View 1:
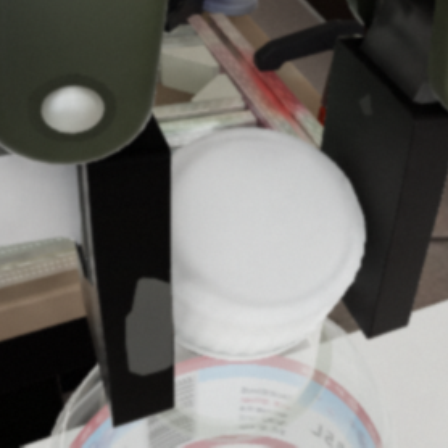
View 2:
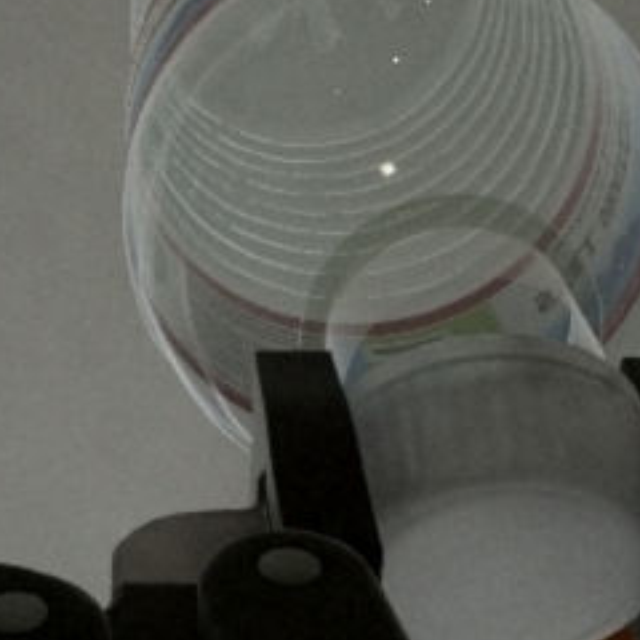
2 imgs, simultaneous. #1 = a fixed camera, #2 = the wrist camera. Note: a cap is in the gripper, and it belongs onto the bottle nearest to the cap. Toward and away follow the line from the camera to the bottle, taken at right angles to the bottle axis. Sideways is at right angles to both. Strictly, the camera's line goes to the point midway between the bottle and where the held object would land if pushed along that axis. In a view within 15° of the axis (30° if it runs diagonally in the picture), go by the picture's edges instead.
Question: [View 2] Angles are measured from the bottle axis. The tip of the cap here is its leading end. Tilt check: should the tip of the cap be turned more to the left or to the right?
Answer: left
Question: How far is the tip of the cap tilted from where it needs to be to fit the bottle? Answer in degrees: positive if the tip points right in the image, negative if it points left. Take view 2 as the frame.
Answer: +10°
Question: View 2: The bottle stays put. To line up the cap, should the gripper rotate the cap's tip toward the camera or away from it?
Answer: Rotate the tip 23° away from the camera.
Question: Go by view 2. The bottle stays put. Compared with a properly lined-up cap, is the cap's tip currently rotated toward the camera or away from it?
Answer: The tip is rotated 23° toward the camera.
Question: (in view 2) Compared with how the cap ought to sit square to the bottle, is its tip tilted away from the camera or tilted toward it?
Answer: Toward it
